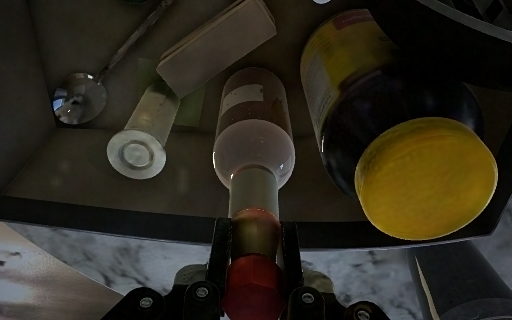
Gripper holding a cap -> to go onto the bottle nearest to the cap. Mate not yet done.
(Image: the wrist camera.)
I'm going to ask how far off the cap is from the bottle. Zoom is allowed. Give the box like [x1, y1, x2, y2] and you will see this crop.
[200, 220, 300, 320]
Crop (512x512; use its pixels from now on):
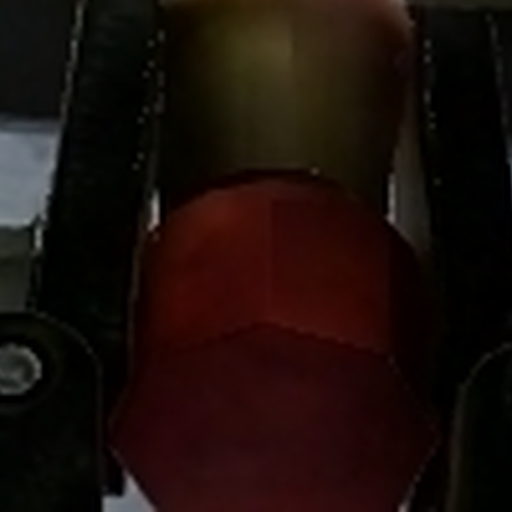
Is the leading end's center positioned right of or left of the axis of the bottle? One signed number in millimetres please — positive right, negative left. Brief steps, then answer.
Leading end at (276, 296), bottle at (273, 249)
Gap along the axis ≈ 5.0 mm
Pushed straight on, it lands at (276, 248)
Its miss has a component of 3.3 px right
Scale that way ≈ 12.41 px/mm
Offset = 3.3 / 12.41 = 0.3 mm
=> 0.3
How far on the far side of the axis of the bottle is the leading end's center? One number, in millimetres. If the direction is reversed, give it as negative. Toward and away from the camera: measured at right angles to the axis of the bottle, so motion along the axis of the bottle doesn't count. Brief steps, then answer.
Leading end at (276, 296), bottle at (273, 249)
Gap along the axis ≈ 5.0 mm
Pushed straight on, it lands at (276, 248)
Its miss has a component of 1.2 px toward the camera
Scale that way ≈ 8.72 px/mm
Offset = 1.2 / 8.72 = 0.1 mm
=> -0.1
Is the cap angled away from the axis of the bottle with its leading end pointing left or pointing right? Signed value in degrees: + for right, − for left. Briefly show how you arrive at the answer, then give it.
Leading end at (276, 296)
10 mm back along its center line: (274, 394)
If it were straight, that would be at (275, 400)
The difference has a component of 1.2 px left
At about 13.42 px/mm, that's 1.2 / 13.42 = 0.1 mm
Its rear end leans asin(0.1 / 10) = 1° that way, so its leading end points right
=> 1
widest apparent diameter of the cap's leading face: 298 px
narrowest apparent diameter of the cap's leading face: 219 px
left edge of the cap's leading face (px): (125, 294)
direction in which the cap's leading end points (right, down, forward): [0.01, -0.48, 0.88]
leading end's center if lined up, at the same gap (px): (272, 297)
